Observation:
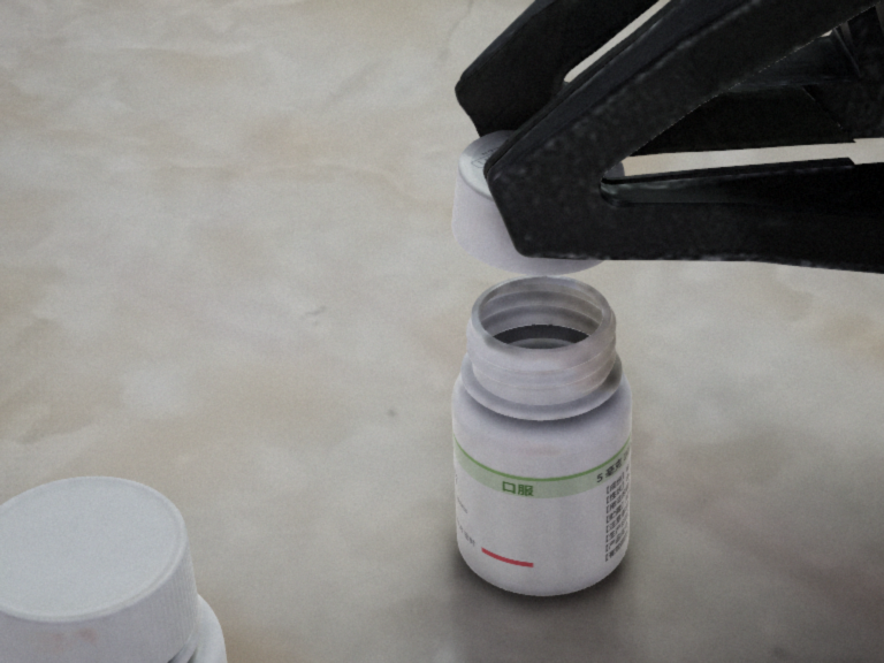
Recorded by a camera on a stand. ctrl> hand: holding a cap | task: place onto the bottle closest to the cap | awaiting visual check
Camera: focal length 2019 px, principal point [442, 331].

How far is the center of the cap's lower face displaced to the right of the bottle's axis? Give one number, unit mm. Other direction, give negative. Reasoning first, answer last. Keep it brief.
Lower end at [536, 230], bottle at [541, 311]
Gap along the axis ≈ 13.5 mm
Pushed straight on, it lands at [537, 302]
Its miss has a component of 4.0 px to the left
Scale that way ≈ 6.38 px/mm
Offset = 4.0 / 6.38 = 0.6 mm
Answer: -0.6
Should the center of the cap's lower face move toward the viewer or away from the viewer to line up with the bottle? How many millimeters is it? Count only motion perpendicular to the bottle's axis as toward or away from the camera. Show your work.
Lower end at [536, 230], bottle at [541, 311]
Gap along the axis ≈ 13.5 mm
Pushed straight on, it lands at [537, 302]
Its miss has a component of 8.9 px away from the viewer
Scale that way ≈ 3.62 px/mm
Offset = 8.9 / 3.62 = 2.5 mm
Answer: 2.5 mm toward
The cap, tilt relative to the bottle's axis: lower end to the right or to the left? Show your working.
Lower end at [536, 230]
10 mm back along its center line: [541, 173]
If it were straight, that would be at [536, 174]
The difference has a component of 4.7 px to the right
At about 6.65 px/mm, that's 4.7 / 6.65 = 0.7 mm
Its rear end leans asin(0.7 / 10) = 4° that way, so its lower end points to the left
Answer: Left
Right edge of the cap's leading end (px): [622, 234]
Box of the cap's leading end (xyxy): [451, 187, 622, 276]
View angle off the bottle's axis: 55 degrees
